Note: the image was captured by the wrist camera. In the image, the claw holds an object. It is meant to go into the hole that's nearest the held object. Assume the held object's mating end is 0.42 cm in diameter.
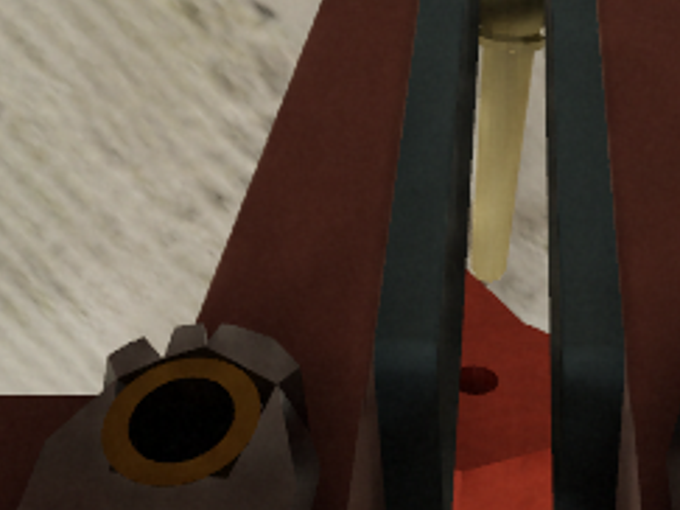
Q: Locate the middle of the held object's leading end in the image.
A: [487, 276]

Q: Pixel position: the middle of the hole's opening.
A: [474, 380]

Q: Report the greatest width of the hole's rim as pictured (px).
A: 49 px

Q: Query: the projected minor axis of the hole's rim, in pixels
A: 29 px

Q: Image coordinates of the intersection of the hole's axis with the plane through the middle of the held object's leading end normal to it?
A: [485, 246]

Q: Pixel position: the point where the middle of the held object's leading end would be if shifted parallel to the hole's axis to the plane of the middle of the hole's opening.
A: [475, 415]

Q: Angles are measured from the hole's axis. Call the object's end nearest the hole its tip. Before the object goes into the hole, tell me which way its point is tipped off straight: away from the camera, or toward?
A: Toward

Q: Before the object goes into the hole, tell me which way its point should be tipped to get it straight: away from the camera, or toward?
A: Away

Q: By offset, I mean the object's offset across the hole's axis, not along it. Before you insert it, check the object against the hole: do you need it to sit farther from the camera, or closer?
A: Farther

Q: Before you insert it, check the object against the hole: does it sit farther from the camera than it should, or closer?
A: Closer
